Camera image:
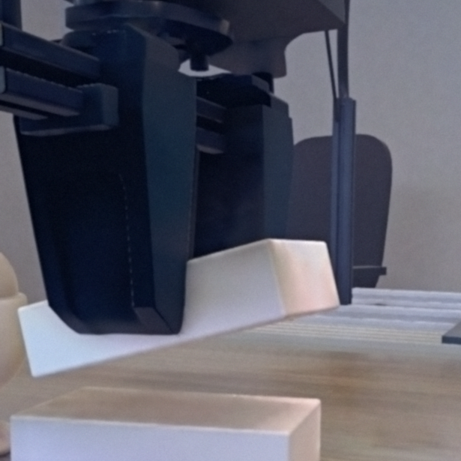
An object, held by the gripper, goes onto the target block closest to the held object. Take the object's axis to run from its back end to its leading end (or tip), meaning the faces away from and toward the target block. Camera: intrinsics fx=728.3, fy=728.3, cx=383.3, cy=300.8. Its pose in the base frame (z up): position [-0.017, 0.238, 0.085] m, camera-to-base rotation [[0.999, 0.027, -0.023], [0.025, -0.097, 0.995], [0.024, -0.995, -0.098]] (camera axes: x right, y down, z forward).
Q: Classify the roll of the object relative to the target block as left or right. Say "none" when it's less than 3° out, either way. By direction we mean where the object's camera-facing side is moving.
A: left
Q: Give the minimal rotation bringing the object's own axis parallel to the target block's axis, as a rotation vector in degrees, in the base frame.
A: [6, 15, 0]
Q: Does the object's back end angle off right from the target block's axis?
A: no
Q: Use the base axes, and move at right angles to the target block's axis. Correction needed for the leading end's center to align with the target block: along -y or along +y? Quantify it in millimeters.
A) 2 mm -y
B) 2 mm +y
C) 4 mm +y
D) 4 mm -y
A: B
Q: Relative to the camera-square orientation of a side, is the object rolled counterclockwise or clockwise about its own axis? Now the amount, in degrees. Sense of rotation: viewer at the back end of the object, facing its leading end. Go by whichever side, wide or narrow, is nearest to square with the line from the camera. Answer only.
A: clockwise, 32.7°
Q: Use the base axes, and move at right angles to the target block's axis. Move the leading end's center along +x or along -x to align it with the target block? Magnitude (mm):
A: -x, 4 mm
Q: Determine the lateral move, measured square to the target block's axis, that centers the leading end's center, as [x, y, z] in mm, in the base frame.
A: [-4.0, 1.8, 0.0]
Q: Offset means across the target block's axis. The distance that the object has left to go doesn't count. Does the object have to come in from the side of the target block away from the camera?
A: No
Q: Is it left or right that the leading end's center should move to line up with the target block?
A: left
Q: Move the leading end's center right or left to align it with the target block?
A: left
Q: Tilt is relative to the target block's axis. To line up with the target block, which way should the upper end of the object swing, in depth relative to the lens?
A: Toward the lens
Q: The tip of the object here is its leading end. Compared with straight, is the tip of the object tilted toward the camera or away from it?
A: The tip is tilted 10.0° toward the camera.
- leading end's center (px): [191, 342]
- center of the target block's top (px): [175, 406]
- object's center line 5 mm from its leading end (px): [185, 319]
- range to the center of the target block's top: 16.7 cm
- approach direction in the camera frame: [-0.02, 0.99, 0.10]
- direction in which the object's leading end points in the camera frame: [0.22, 0.97, -0.01]
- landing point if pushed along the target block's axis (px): [191, 408]
